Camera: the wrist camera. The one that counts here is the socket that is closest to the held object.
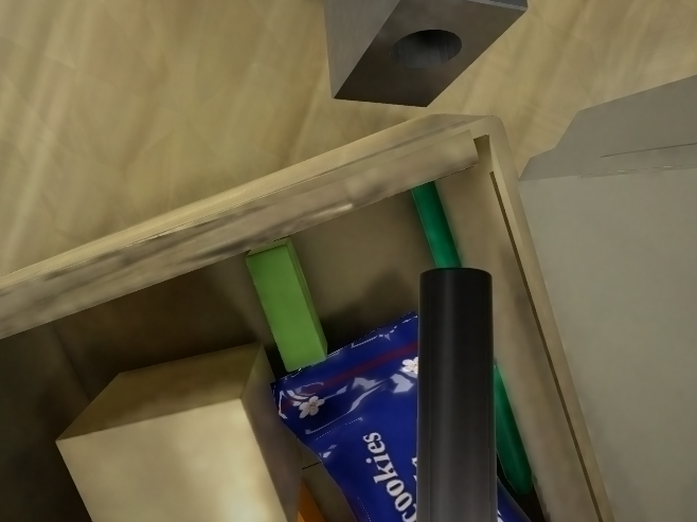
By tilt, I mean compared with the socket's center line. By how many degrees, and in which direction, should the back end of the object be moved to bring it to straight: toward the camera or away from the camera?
4°, away from the camera
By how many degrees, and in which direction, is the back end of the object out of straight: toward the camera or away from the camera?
4°, toward the camera
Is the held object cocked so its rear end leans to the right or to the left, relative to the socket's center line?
Left
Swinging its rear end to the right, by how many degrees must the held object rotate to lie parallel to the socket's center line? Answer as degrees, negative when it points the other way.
7
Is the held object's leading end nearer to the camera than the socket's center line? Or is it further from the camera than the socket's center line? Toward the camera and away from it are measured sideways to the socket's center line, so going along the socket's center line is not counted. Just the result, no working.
Nearer
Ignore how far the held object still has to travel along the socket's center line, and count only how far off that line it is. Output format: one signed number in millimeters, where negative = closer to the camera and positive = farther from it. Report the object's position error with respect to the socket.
-2.0
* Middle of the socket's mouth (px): (426, 49)
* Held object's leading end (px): (455, 274)
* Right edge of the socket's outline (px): (462, 44)
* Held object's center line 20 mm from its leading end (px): (455, 373)
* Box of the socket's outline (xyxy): [390, 29, 461, 68]
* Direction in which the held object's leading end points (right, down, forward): [0.03, -0.96, 0.26]
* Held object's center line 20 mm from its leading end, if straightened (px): (467, 373)
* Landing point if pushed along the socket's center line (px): (426, 45)
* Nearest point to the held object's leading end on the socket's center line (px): (453, 275)
